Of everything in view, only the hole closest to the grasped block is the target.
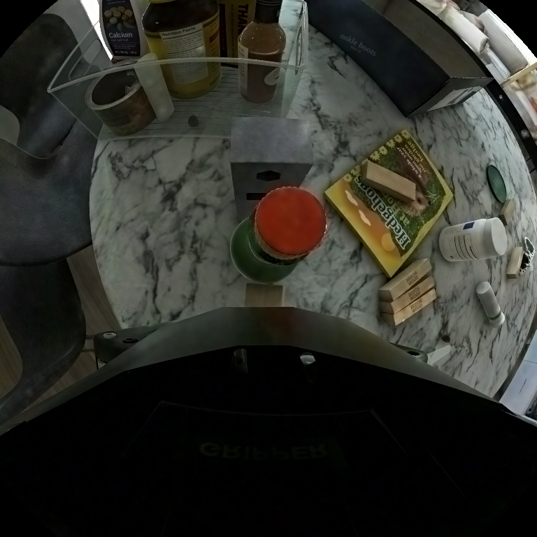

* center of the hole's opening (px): [263, 196]
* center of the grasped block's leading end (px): [266, 285]
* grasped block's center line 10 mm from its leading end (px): [265, 299]
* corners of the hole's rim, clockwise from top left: [246, 193], [282, 193], [279, 200], [246, 200]
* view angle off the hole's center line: 71 deg
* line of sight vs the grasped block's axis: 82 deg
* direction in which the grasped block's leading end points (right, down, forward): [0.08, -0.98, 0.21]
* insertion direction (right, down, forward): [-0.03, -1.00, 0.03]
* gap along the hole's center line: 65.3 mm
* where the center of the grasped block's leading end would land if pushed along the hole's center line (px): [264, 194]

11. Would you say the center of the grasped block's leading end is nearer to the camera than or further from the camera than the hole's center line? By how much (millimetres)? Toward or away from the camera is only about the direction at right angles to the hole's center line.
Unclear from this view: probably between 12.0 mm nearer and 2.0 mm nearer. A closer look or another angle would help.

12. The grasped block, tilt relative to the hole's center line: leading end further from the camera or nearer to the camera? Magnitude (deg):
further, 10 deg

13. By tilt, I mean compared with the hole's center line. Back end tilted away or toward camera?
toward

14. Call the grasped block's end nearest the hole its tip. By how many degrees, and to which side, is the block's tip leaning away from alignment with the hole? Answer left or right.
6 degrees, right

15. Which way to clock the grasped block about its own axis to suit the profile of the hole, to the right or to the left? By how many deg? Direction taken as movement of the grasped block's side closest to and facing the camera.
right, 15 deg

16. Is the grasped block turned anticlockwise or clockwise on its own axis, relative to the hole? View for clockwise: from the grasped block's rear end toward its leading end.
anticlockwise
